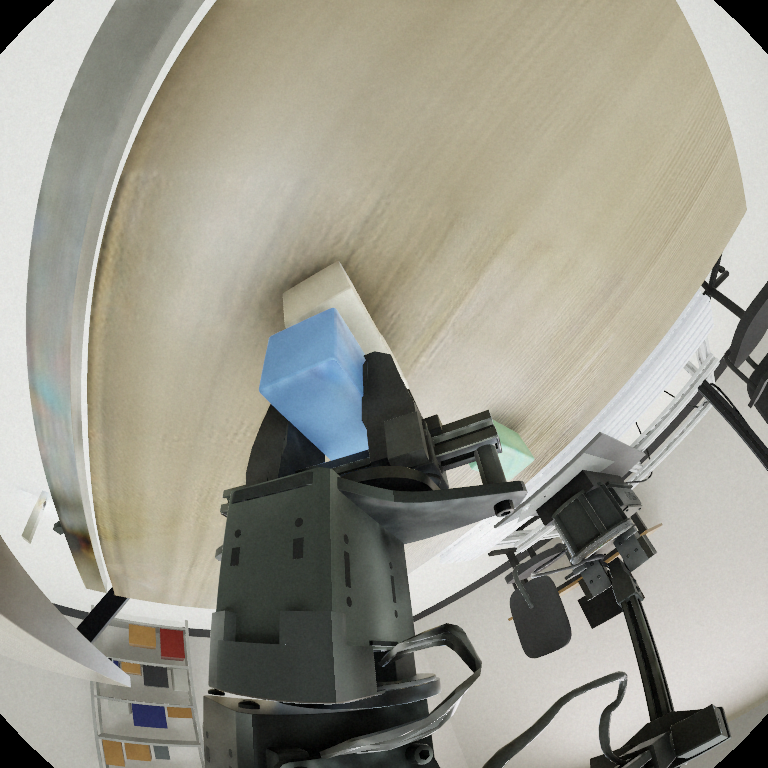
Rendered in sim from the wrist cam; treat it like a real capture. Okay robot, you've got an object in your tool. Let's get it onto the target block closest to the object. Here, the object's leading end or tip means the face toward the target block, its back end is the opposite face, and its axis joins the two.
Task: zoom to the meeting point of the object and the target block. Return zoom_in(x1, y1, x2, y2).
zoom_in(170, 190, 450, 470)
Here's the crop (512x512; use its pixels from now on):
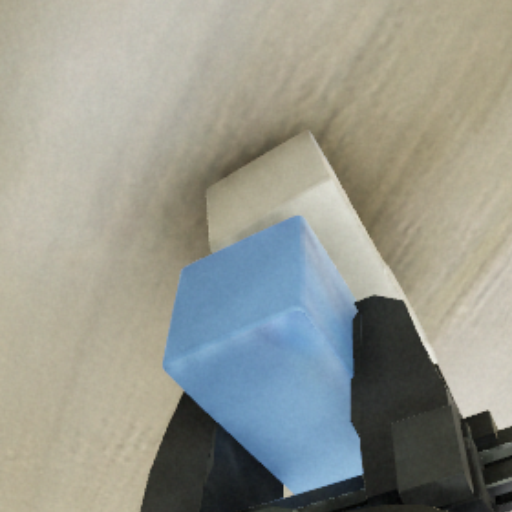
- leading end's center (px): (308, 335)
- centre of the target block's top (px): (337, 313)
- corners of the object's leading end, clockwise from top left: (178, 267), (301, 209), (416, 391), (315, 427)
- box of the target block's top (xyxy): [207, 176, 440, 416]
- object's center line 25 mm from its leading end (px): (311, 424)
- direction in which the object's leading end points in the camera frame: [-0.11, -0.72, 0.69]
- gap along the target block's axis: 4.4 mm
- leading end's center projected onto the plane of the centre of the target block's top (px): (305, 323)
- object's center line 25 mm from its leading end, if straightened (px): (331, 414)
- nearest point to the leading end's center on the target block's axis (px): (341, 324)
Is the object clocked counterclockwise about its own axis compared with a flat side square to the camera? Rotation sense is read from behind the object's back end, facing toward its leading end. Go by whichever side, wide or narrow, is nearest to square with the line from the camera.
yes
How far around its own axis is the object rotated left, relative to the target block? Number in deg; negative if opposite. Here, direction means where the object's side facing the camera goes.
0
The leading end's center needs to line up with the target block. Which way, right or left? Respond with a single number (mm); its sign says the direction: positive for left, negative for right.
-7.7
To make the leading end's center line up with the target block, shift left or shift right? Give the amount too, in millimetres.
right, 7.7 mm
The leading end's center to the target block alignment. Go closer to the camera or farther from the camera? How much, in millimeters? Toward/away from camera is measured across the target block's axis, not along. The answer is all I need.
closer, 0.2 mm
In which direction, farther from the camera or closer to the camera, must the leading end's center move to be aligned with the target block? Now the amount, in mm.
closer, 0.2 mm
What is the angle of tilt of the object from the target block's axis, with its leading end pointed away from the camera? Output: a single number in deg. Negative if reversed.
-3
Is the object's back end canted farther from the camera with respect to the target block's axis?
yes
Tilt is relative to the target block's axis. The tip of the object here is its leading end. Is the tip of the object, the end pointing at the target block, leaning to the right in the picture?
Yes
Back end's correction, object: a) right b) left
a
